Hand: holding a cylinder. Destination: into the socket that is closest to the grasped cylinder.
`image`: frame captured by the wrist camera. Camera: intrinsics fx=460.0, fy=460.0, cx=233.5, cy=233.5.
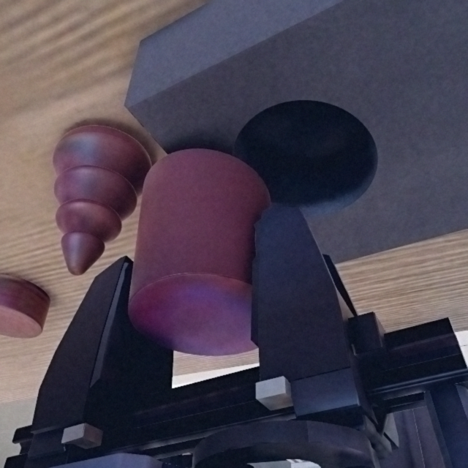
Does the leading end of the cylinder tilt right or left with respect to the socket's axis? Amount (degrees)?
left, 4 degrees
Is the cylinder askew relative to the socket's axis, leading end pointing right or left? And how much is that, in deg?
left, 4 degrees
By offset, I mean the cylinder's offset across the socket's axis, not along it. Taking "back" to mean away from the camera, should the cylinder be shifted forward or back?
forward
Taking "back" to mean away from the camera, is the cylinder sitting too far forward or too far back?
too far back
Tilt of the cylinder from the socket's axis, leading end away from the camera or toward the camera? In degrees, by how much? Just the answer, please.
away, 1 degree
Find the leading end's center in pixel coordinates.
(208, 200)
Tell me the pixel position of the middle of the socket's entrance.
(304, 166)
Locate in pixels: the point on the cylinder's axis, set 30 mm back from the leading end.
(210, 287)
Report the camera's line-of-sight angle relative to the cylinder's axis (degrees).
47 degrees
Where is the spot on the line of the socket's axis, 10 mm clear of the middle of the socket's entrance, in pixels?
(307, 192)
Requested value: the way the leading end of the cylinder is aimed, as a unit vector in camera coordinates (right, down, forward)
[-0.05, -0.78, 0.63]
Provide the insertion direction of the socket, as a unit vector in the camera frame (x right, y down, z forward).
[0.01, -0.80, 0.61]
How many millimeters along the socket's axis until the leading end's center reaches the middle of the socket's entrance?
5.0 mm
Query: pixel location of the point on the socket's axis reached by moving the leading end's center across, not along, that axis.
(306, 179)
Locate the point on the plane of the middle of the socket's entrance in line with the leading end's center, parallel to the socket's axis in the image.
(209, 187)
